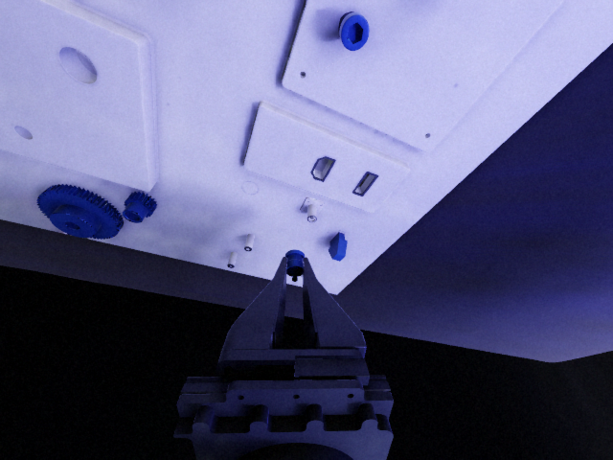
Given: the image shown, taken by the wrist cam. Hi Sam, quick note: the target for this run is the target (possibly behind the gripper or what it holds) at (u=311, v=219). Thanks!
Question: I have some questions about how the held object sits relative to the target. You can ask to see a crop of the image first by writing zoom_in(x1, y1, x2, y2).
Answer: zoom_in(240, 180, 350, 290)
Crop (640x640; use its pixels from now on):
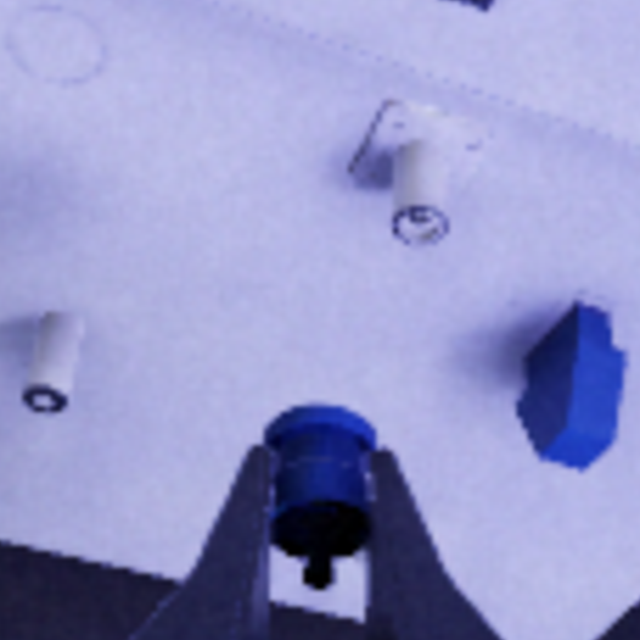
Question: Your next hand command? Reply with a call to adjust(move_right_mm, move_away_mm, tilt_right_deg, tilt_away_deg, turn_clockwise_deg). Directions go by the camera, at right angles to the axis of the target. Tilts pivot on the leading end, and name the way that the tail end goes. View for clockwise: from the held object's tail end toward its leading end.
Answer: adjust(12.8, 1.5, -1, 2, 0)
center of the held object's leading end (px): [320, 436]
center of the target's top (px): [419, 228]
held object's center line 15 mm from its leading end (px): [317, 534]
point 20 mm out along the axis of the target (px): [419, 329]
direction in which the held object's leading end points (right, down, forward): [-0.01, -0.72, 0.70]
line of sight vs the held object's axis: 52°
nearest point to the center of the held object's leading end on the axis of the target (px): [419, 446]
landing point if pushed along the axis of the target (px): [333, 218]
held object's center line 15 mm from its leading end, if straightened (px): [314, 536]
